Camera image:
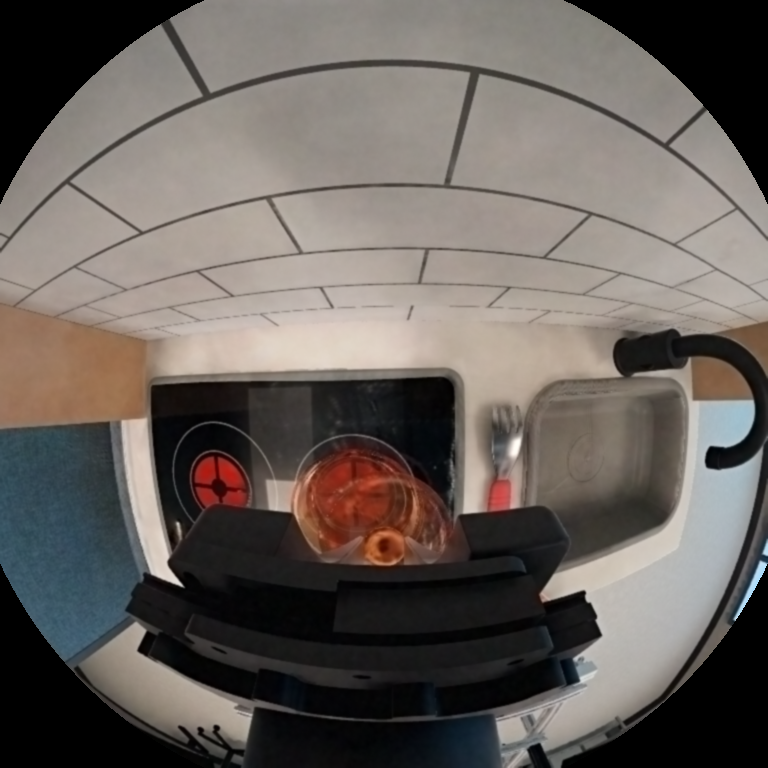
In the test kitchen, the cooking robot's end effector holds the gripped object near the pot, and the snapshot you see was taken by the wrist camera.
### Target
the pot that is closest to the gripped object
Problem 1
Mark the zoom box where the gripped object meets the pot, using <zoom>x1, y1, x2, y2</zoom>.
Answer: <zoom>220, 400, 550, 730</zoom>
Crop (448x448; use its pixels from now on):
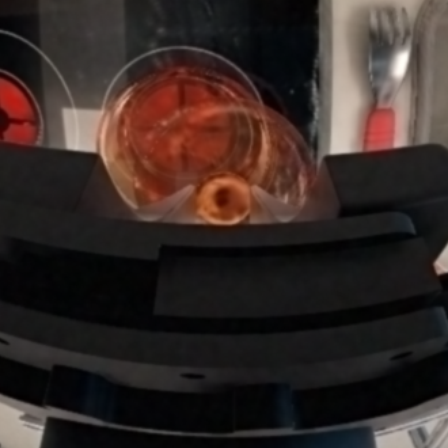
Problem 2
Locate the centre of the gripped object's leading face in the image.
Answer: x=223, y=184
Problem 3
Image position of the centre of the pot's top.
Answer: x=185, y=155
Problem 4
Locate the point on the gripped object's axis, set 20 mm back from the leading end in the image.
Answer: x=222, y=197
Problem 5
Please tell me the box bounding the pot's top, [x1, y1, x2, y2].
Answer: [101, 70, 273, 227]
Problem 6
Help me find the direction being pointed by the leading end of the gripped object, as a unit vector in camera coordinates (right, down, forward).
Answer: [0.02, 0.24, 0.97]
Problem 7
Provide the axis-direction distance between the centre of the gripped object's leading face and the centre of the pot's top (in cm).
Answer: 1.19 cm
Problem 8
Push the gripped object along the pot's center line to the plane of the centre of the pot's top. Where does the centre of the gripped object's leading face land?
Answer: x=223, y=173
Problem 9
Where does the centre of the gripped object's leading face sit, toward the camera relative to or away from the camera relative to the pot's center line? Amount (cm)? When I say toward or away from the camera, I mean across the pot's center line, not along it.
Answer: Away, 0.75 cm
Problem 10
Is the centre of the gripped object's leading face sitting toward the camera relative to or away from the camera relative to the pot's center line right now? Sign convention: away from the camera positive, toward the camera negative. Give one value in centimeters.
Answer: +0.75
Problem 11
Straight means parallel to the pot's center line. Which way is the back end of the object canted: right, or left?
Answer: It's canted left.
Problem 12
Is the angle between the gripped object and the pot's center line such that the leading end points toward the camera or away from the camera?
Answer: Away
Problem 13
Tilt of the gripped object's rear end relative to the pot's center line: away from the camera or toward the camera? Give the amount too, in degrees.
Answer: Toward, 11.3 degrees
